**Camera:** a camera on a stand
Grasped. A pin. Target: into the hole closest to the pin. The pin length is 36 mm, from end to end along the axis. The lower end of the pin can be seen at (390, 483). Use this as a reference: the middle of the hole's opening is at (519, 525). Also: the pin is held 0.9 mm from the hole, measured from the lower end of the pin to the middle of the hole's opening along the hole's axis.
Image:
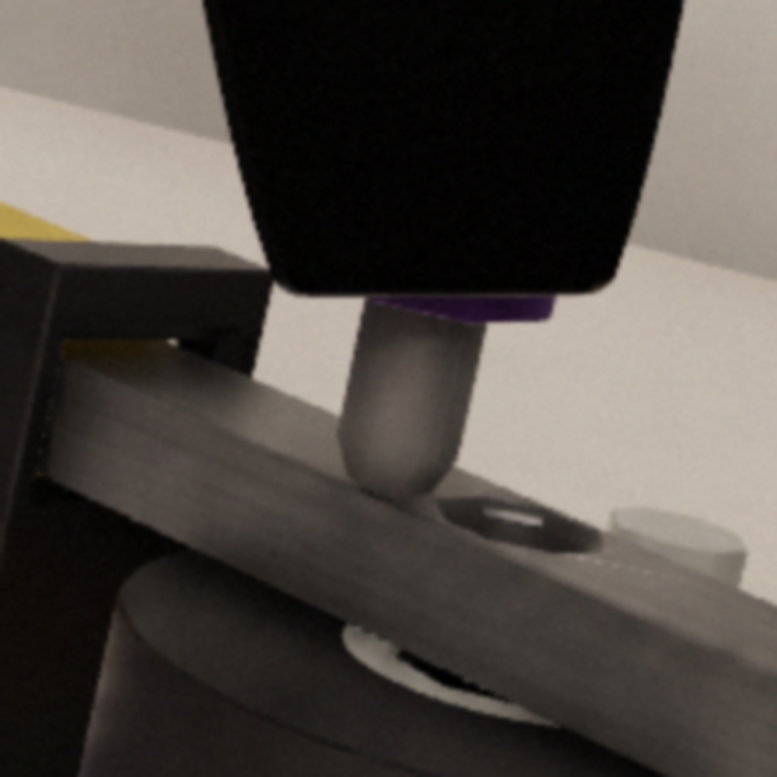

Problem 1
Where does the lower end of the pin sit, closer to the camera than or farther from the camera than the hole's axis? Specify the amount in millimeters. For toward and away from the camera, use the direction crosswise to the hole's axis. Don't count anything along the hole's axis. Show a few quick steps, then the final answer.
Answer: Lower end at (390, 483), hole at (519, 525)
Gap along the axis ≈ 0.9 mm
Pushed straight in, it lands at (387, 495)
Its miss has a component of 1.5 px closer to the camera
Scale that way ≈ 3.54 px/mm
Offset = 1.5 / 3.54 = 0.4 mm
Answer: Closer, 0.4 mm

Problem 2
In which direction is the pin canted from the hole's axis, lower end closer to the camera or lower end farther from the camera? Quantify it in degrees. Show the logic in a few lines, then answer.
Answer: If it were straight, the pin would be seen about 77° from end-on
It's seen about 71° from end-on
Its top leans 77 - 71 = 6° closer to the camera, so its lower end points farther from the camera
Answer: Farther, 6°

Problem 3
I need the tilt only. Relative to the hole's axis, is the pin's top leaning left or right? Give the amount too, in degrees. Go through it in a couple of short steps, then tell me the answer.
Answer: Lower end at (390, 483)
10 mm back along its center line: (420, 340)
If it were straight, that would be at (423, 337)
The difference has a component of 2.5 px left
At about 15.36 px/mm, that's 2.5 / 15.36 = 0.2 mm
Its top leans asin(0.2 / 10) = 1° that way, so its lower end points right
Answer: Left, 1°
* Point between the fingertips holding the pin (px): (458, 216)
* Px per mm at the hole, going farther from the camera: 3.5
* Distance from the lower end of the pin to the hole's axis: 9.0 mm
